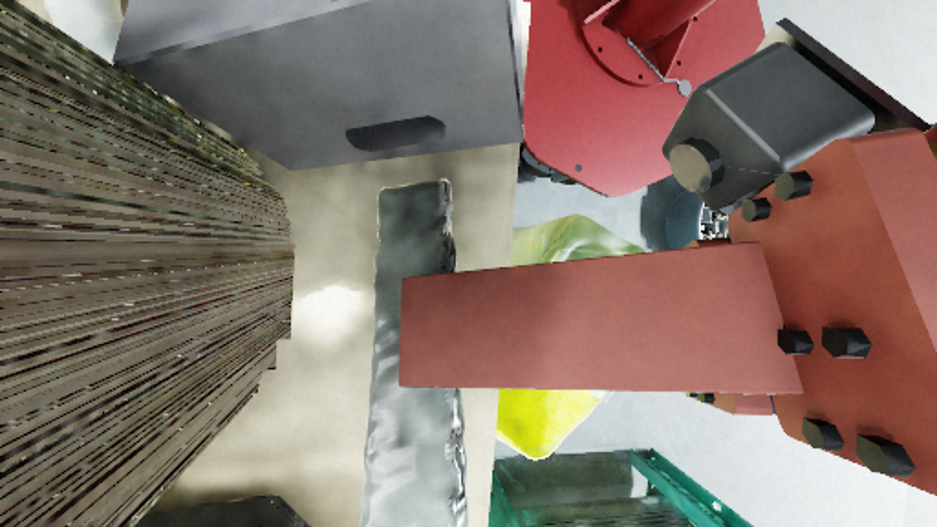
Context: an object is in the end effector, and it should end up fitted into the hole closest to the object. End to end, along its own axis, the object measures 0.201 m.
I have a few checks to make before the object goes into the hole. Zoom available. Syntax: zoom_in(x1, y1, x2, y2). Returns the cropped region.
zoom_in(160, 0, 670, 510)
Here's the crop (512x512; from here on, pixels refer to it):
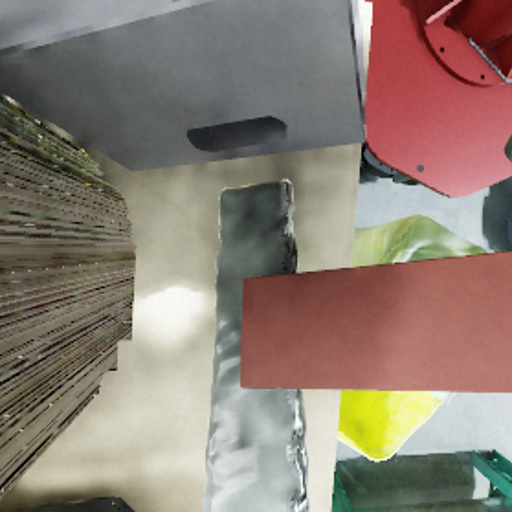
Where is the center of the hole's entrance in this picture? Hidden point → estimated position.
(237, 135)
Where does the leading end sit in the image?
(256, 186)
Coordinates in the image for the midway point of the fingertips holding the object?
(262, 331)
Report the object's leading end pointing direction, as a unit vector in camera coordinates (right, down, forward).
[-0.04, -0.96, 0.26]
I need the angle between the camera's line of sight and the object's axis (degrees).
60.5
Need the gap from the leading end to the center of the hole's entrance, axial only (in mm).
3
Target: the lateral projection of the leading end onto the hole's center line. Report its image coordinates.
(236, 148)
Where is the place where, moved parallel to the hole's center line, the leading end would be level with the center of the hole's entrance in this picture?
(256, 176)
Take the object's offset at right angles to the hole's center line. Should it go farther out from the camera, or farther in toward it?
Farther in toward the camera, 18 mm.
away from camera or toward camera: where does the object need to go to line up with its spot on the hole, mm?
toward camera, 18 mm
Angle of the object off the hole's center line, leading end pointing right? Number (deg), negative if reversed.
-2.1
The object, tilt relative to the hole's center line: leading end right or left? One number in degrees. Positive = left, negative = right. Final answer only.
2.1
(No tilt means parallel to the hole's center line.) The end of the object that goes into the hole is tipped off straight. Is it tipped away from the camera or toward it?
away
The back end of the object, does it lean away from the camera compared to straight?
No
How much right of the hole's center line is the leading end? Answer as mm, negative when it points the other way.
5
